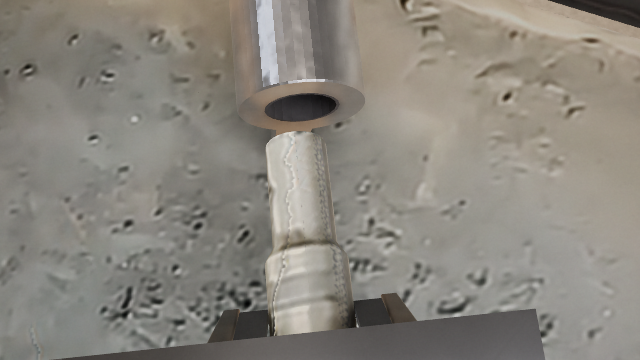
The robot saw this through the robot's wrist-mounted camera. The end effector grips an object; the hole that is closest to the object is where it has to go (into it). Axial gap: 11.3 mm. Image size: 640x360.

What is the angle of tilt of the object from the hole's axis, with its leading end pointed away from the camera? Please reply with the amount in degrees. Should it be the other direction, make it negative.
8
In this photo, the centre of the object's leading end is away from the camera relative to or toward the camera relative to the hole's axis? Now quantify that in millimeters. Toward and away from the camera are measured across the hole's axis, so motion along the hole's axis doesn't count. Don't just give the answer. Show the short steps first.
Leading end at [295, 144], hole at [302, 108]
Gap along the axis ≈ 11.3 mm
Pushed straight in, it lands at [292, 109]
Its miss has a component of 0.0 px toward the camera
Scale that way ≈ 1.23 px/mm
Offset = 0.0 / 1.23 = 0.0 mm
Answer: 0.0 mm
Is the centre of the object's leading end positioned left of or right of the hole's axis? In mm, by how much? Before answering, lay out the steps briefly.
Leading end at [295, 144], hole at [302, 108]
Gap along the axis ≈ 11.3 mm
Pushed straight in, it lands at [292, 109]
Its miss has a component of 10.1 px left
Scale that way ≈ 3.32 px/mm
Offset = 10.1 / 3.32 = 3.0 mm
Answer: 3.0 mm left
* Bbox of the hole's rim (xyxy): [267, 94, 336, 120]
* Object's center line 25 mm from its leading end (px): [303, 223]
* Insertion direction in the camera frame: [-0.10, -0.96, 0.26]
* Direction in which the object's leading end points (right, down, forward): [-0.10, -0.91, 0.39]
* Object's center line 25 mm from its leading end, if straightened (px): [303, 226]
